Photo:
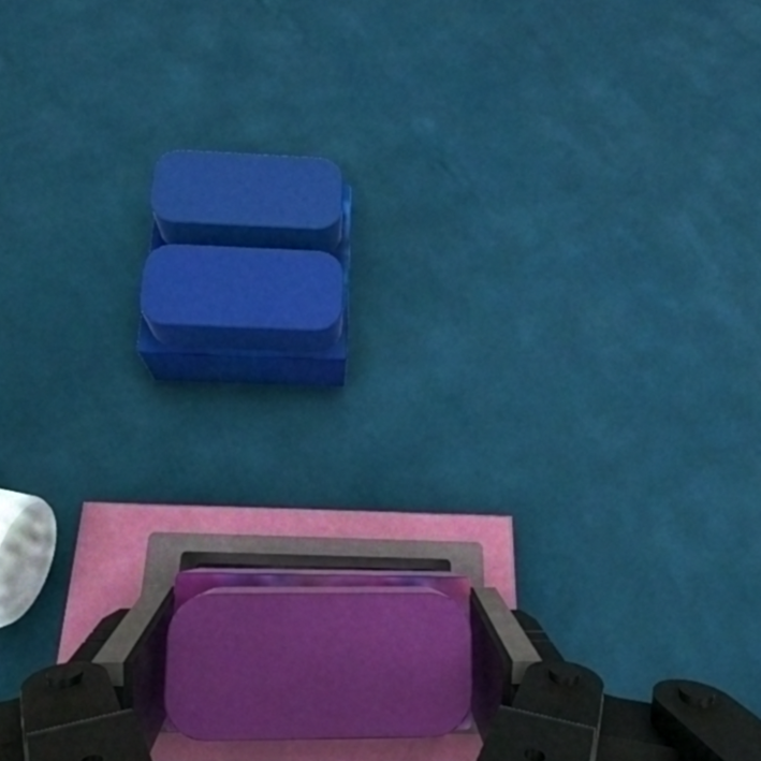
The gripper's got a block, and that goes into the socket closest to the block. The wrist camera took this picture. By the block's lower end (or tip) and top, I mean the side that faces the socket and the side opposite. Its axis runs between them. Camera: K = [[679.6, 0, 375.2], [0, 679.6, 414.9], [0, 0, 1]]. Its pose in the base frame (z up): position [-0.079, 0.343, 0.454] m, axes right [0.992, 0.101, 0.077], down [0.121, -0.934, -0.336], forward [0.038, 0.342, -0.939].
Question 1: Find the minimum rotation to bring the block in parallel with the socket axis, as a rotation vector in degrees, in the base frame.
[-9, -1, 0]
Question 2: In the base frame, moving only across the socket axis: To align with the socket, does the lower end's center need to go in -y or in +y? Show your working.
Move right ≈ -2.5 mm, along [0.99, 0.10, 0.00]
Move down in the image ≈ -1.5 mm, along [0.10, -0.99, 0.00]
y: -2.5 × 0.1 + -1.5 × -0.99 = 1.2 mm
Final answer: +y
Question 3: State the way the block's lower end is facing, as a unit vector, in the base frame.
[-0.02, 0.16, -0.99]
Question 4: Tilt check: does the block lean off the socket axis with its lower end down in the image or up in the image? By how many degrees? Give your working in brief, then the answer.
Lower end at (324, 636)
30 mm back along its center line: (324, 659)
If it were straight, that would be at (325, 632)
The difference has a component of 27.0 px down in the image
At about 5.49 px/mm, that's 27.0 / 5.49 = 4.9 mm
Its top leans asin(4.9 / 30) = 9° that way, so its lower end points up in the image
Final answer: up, 9°
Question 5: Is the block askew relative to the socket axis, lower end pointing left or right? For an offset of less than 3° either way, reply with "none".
none
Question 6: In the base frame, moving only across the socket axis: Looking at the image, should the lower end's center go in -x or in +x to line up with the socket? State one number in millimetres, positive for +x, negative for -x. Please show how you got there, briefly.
Move right ≈ -2.5 mm, along [0.99, 0.10, 0.00]
Move down in the image ≈ -1.5 mm, along [0.10, -0.99, 0.00]
x: -2.5 × 0.99 + -1.5 × 0.1 = -2.6 mm
Final answer: -2.6
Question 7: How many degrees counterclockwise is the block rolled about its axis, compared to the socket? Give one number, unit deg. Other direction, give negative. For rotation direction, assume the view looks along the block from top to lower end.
1
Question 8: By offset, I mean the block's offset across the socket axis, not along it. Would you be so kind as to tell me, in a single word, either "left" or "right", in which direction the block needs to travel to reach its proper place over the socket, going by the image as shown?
left
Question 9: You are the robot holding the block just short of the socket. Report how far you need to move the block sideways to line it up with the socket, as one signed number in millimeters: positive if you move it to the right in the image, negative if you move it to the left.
-2.5 mm
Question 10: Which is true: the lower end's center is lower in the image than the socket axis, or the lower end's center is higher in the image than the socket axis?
lower
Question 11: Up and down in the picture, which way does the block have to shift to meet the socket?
Up
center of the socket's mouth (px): (314, 631)
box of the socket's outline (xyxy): [163, 551, 453, 714]
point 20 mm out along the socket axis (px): (313, 627)
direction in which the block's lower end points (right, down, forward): [-0.07, 0.18, 0.98]
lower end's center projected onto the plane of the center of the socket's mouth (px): (324, 637)
